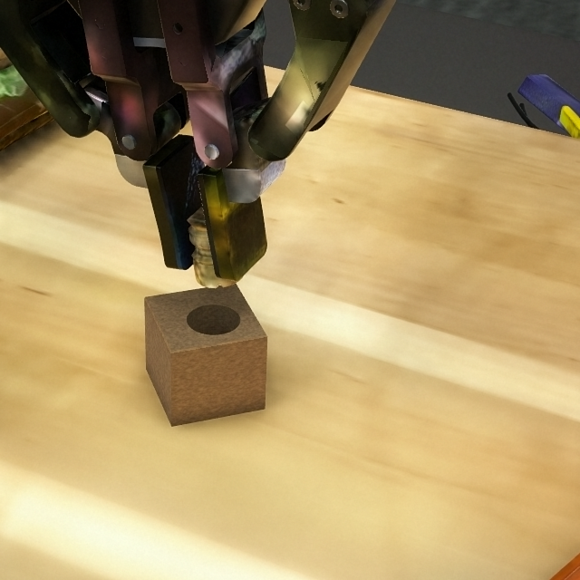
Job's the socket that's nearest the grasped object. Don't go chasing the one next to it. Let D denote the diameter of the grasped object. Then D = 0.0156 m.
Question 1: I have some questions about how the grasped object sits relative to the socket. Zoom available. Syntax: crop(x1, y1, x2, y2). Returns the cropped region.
crop(160, 240, 280, 360)
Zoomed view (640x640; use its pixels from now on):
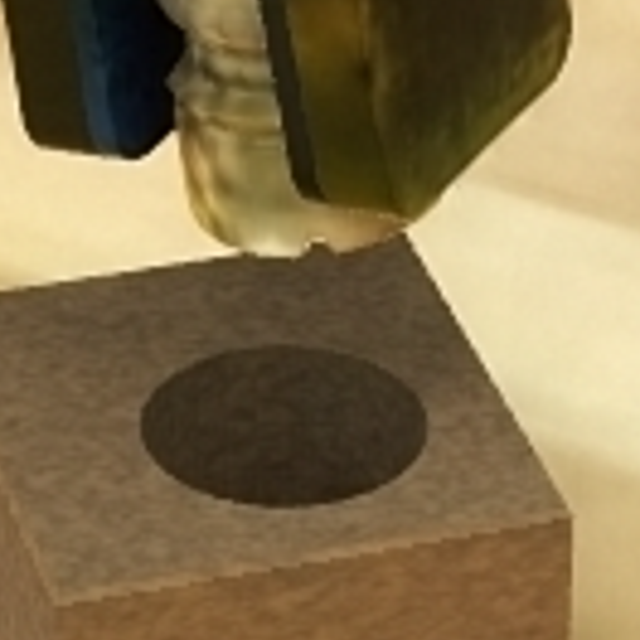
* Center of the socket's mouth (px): (284, 425)
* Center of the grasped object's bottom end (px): (324, 203)
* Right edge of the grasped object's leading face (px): (456, 186)
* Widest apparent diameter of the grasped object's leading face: 266 px
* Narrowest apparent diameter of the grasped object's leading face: 129 px
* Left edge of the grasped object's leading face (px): (192, 219)
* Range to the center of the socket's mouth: 41.6 cm
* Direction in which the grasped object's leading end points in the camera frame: [0.12, 0.86, 0.50]
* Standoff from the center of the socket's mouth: 12 mm
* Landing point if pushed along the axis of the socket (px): (322, 382)
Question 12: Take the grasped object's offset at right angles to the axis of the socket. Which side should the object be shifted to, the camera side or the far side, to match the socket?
The camera side, 5 mm.
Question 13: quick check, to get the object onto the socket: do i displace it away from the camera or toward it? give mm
toward the camera, 5 mm
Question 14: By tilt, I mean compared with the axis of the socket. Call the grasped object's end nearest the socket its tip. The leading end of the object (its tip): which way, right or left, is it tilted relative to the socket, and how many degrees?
Right, 9°
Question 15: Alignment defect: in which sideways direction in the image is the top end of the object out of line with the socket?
Left
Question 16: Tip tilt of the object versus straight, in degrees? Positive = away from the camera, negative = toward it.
-3°
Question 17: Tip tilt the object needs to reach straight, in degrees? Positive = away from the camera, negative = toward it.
+3°
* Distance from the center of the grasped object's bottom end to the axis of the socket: 5 mm
